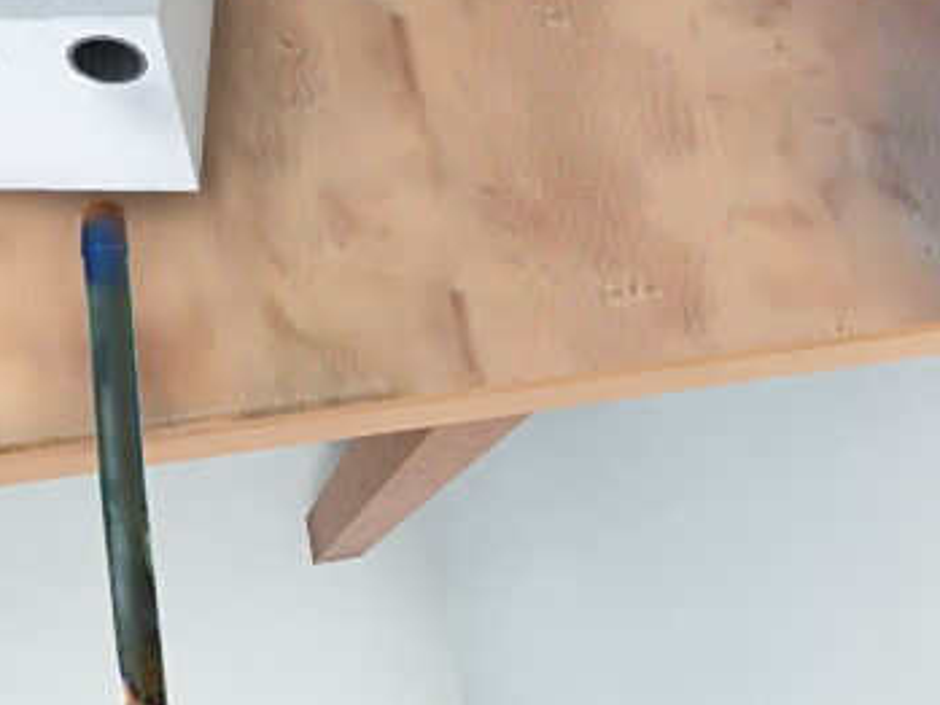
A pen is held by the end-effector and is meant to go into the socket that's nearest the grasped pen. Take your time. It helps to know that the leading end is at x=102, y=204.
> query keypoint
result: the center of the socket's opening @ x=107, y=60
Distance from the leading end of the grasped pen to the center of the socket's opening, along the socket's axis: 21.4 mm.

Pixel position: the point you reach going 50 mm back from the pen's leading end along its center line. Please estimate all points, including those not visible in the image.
x=123, y=485
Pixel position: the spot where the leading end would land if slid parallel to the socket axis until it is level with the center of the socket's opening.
x=111, y=85
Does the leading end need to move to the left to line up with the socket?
Yes
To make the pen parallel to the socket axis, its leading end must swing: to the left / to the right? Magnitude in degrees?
Right, 9°
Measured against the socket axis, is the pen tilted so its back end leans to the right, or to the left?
Right
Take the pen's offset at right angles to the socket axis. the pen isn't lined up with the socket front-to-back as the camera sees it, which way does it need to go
forward, toward the camera
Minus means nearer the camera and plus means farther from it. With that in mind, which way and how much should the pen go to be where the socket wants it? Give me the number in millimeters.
-6.9 mm
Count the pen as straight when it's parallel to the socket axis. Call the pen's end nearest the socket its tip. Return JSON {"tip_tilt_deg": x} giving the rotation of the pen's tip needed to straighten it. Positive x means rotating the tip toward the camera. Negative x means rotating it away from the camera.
{"tip_tilt_deg": 2}
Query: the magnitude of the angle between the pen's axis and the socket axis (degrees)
9°
